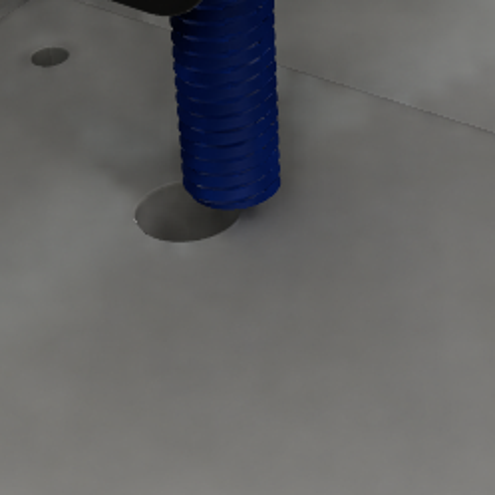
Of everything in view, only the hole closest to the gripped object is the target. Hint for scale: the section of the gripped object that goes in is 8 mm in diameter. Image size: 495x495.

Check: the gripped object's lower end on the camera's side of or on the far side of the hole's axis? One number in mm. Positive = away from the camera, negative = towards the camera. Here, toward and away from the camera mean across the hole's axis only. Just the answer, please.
0

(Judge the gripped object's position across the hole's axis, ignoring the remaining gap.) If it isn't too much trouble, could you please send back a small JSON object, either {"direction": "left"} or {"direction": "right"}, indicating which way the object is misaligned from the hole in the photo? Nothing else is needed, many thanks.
{"direction": "right"}

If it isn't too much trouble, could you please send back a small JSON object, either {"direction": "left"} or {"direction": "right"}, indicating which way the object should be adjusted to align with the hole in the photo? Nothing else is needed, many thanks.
{"direction": "left"}
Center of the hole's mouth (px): (187, 209)
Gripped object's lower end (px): (231, 184)
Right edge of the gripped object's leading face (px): (280, 179)
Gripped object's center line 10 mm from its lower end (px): (225, 73)
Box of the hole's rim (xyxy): [136, 180, 240, 239]
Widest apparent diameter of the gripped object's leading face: 98 px
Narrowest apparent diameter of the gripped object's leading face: 53 px
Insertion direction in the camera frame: [0.14, 0.67, 0.73]
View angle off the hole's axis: 57°
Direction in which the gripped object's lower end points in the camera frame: [0.13, 0.68, 0.72]
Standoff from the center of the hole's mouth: 2 mm
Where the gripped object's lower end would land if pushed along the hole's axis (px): (233, 207)
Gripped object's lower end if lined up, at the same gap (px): (185, 186)
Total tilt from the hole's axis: 1°
